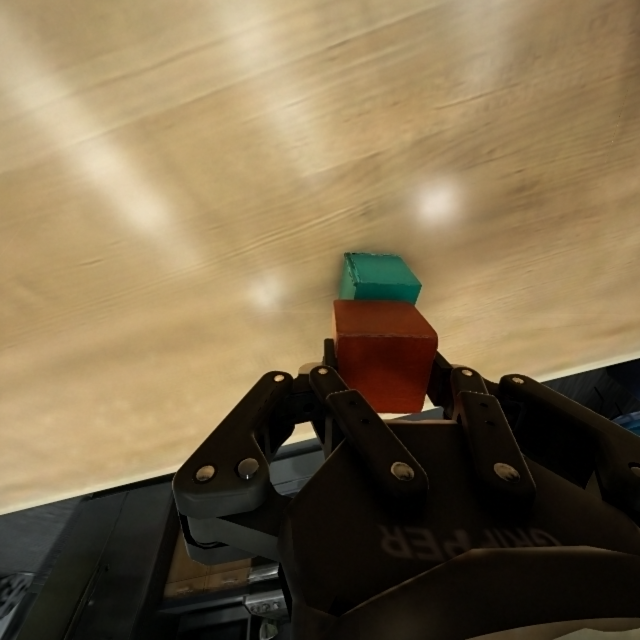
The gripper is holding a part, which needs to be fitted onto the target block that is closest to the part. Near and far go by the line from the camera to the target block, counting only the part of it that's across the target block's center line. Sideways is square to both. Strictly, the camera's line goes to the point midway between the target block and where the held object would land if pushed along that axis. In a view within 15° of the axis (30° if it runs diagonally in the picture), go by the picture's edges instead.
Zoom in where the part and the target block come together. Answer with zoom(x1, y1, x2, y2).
zoom(300, 250, 480, 430)
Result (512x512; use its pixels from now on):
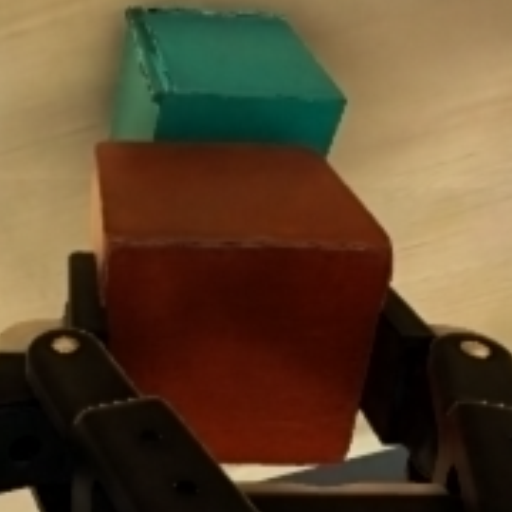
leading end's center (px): [193, 237]
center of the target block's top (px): [232, 175]
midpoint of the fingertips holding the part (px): [207, 286]
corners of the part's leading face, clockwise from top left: [93, 138], [313, 143], [281, 325], [85, 321]
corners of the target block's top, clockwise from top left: [157, 91], [350, 98], [296, 246], [126, 245]
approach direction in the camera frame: [-0.10, -0.60, 0.79]
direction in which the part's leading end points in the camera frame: [0.00, -0.42, 0.91]
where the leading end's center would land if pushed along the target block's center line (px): [185, 216]
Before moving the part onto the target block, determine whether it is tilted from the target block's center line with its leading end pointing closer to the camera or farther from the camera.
farther
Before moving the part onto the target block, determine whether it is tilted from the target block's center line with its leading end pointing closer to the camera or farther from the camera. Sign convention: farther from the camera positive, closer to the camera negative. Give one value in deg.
14
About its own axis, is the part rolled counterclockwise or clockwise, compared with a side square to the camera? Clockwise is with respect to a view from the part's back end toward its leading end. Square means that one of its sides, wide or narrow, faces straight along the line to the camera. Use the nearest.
clockwise
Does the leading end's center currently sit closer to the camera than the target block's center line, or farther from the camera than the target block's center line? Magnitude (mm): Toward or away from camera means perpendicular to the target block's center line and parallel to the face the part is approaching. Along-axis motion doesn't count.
farther, 6 mm
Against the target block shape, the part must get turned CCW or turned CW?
CW
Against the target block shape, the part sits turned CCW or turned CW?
CCW
